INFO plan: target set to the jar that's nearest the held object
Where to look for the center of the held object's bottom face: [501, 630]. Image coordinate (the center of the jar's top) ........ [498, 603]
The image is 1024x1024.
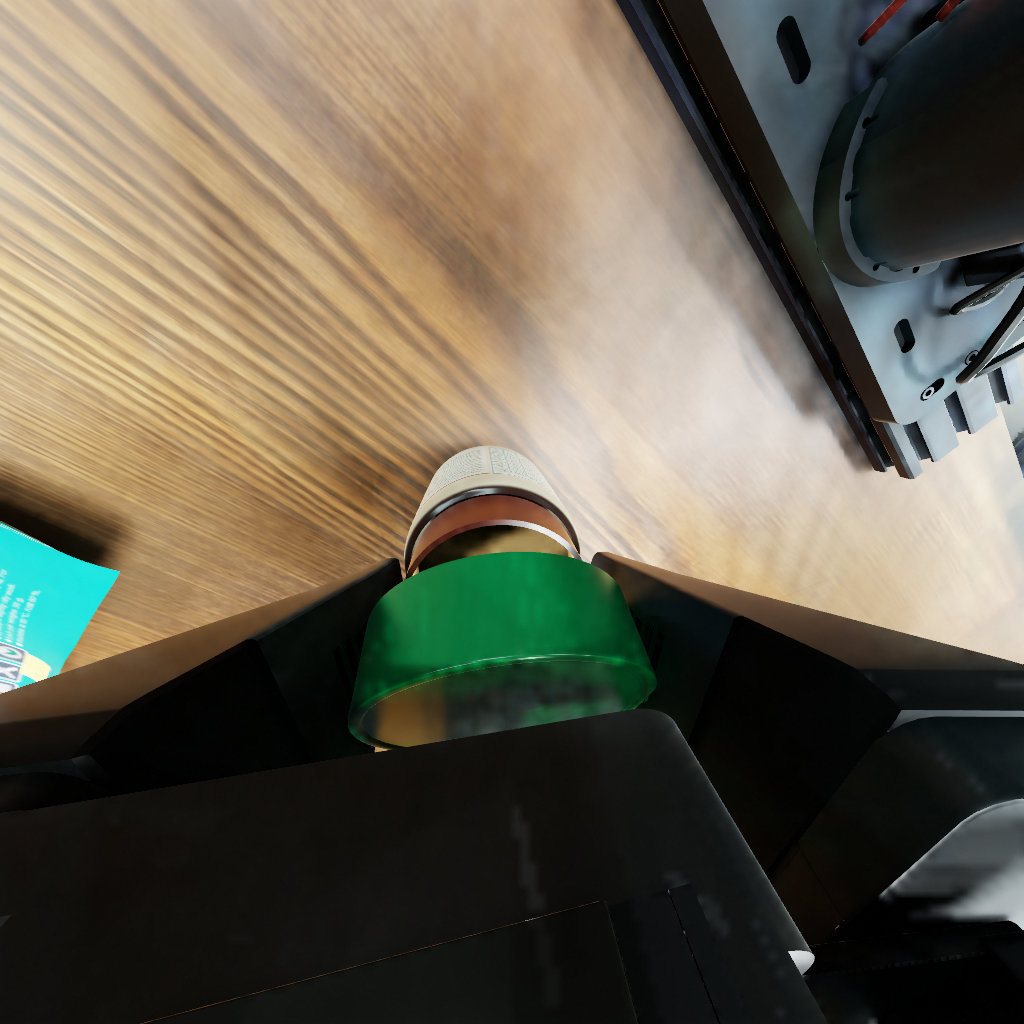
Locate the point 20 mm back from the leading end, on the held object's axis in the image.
[509, 716]

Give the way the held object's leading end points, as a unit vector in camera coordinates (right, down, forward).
[-0.12, -0.68, 0.72]

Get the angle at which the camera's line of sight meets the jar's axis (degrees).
42 degrees

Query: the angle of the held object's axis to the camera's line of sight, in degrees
64 degrees

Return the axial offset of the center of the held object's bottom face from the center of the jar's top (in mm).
13.4 mm

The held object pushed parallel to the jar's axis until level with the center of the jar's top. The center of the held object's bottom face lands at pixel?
[497, 597]

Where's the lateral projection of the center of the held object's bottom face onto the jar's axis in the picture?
[502, 637]

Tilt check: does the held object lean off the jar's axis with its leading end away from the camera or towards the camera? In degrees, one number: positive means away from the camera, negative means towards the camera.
-18

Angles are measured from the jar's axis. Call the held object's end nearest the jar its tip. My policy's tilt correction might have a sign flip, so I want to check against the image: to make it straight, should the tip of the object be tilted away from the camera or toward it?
The tip should be tilted away from the camera.

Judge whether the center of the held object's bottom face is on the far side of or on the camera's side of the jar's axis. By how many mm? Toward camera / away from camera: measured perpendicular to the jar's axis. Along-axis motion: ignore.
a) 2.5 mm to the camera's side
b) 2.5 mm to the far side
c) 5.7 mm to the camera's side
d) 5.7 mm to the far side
a

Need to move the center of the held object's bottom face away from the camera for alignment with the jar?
yes
